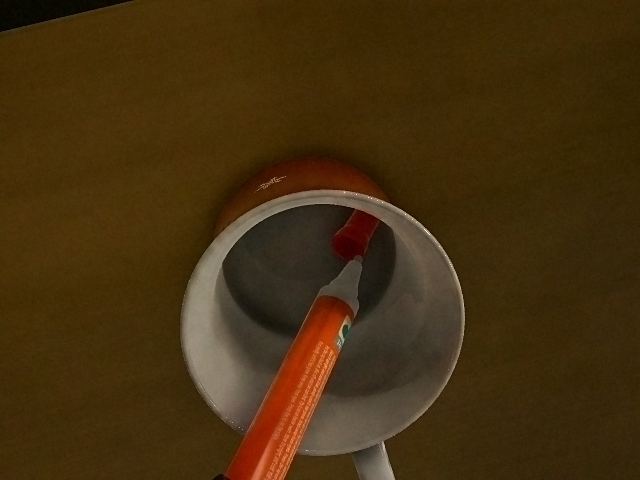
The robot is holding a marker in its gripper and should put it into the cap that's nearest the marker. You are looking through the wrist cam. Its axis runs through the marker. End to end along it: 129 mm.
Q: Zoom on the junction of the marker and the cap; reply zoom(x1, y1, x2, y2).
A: zoom(280, 210, 400, 330)
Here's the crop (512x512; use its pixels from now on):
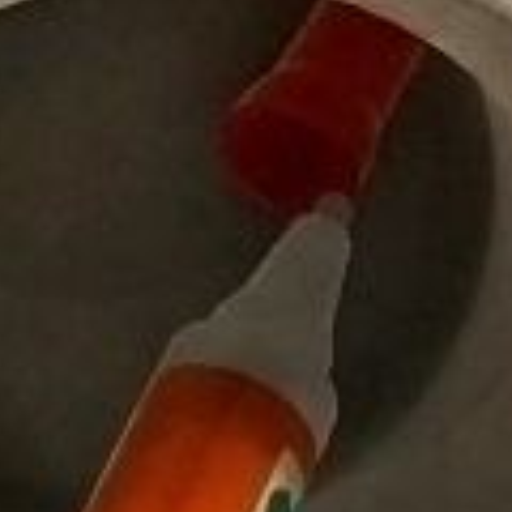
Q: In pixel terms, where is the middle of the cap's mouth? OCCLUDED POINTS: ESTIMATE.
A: [288, 161]
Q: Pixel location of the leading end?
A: [337, 201]
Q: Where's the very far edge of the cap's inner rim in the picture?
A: [268, 197]
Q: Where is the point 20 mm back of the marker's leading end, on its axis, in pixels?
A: [269, 346]
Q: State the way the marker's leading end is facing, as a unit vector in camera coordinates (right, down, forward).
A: [0.37, -0.64, 0.67]
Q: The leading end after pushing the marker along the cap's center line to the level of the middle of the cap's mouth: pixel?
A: [354, 172]
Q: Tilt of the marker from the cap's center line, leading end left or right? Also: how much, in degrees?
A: 4° left
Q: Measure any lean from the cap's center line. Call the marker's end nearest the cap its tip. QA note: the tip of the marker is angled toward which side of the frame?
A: Left
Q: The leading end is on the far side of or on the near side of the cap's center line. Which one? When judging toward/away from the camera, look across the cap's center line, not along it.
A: near side
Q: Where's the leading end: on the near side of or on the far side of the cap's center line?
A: near side
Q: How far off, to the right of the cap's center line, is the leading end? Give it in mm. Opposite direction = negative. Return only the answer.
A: 6.2
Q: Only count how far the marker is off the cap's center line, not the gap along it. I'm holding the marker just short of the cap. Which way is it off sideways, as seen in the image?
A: Right.
